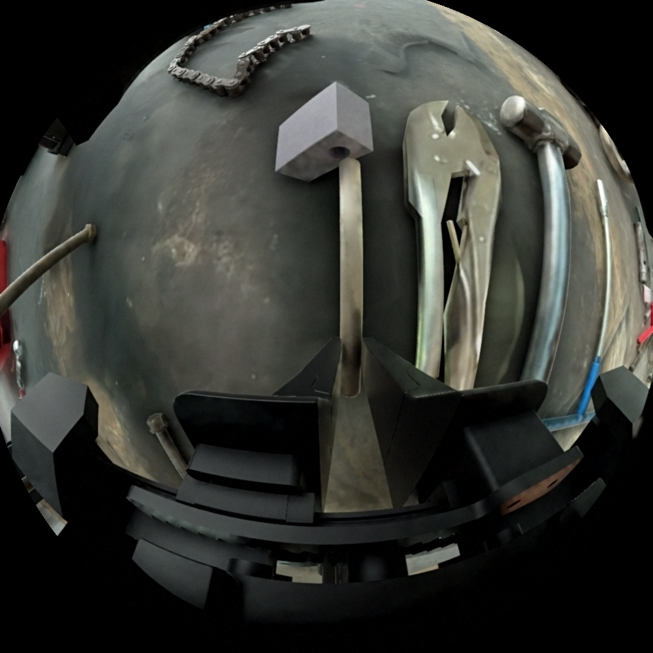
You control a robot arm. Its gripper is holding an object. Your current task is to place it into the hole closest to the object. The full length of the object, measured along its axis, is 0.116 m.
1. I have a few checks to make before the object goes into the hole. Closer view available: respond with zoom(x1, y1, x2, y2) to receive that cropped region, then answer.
zoom(290, 120, 400, 230)
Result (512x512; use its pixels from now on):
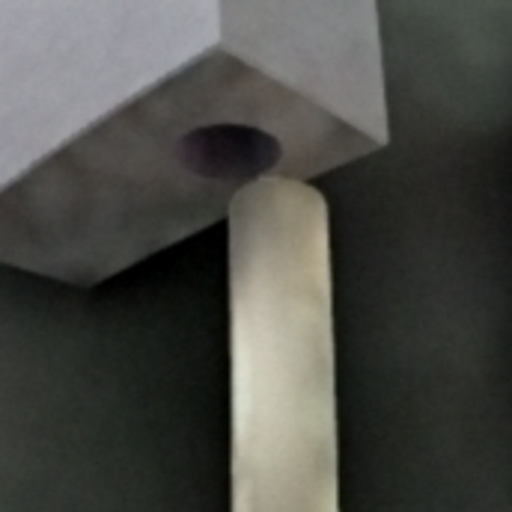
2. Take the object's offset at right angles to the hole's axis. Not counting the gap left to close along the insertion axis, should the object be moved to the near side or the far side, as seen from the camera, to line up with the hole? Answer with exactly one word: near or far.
near
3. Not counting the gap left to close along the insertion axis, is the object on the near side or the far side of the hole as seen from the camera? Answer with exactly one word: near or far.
far
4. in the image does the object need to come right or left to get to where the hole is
left
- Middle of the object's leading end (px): [277, 194]
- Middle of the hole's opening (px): [227, 152]
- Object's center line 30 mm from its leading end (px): [284, 444]
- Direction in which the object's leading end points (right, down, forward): [0.00, -0.99, -0.15]
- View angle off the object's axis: 58.5 deg
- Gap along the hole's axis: 2 mm
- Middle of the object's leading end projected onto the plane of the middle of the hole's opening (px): [276, 180]
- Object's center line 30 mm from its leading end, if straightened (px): [283, 443]
